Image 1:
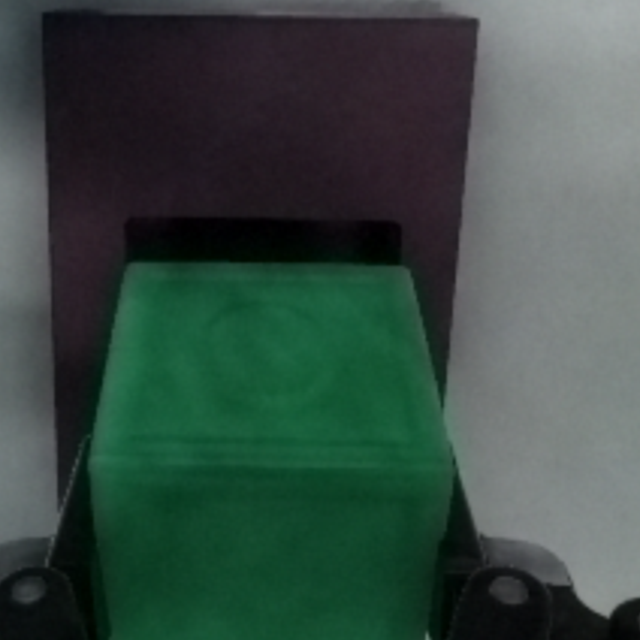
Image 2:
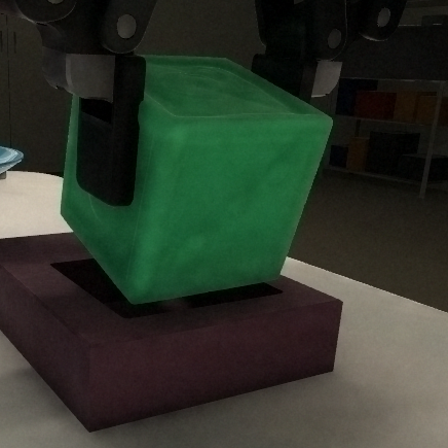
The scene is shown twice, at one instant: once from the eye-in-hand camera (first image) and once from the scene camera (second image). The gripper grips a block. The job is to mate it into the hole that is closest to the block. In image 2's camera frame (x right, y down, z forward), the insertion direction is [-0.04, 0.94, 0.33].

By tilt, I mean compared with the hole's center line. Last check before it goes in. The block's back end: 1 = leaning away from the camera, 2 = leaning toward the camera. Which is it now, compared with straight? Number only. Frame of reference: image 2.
2

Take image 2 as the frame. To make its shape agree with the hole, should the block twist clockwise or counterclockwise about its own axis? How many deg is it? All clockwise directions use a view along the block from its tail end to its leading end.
Clockwise, 1°

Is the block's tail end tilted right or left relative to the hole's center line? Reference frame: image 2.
Right

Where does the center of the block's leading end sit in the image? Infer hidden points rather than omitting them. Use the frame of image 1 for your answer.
(263, 370)

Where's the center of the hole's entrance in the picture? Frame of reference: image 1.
(259, 349)

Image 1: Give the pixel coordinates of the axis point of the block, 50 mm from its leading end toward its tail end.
(263, 569)

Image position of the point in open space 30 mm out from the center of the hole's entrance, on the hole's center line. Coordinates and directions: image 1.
(262, 410)

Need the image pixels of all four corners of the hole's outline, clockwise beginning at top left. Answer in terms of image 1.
(124, 215), (404, 221), (385, 474), (127, 466)

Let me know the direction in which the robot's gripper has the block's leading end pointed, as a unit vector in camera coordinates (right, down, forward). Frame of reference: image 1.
[0.05, -0.55, 0.83]

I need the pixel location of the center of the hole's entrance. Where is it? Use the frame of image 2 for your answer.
(161, 277)

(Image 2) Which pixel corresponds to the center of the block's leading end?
(165, 247)

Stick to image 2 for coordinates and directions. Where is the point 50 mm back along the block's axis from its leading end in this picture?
(198, 94)

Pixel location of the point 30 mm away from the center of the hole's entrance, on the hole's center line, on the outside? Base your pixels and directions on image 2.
(166, 186)

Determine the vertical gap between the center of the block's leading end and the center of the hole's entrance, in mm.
10 mm

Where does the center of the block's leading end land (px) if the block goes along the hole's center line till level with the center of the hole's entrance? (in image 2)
(164, 277)

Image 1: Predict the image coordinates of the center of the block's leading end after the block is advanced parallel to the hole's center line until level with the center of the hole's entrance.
(262, 351)

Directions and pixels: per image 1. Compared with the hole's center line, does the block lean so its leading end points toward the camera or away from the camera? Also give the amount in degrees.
Toward, 17°

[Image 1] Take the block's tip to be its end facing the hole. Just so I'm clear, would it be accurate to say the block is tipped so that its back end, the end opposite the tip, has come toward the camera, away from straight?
No

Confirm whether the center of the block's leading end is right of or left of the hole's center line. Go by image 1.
Right
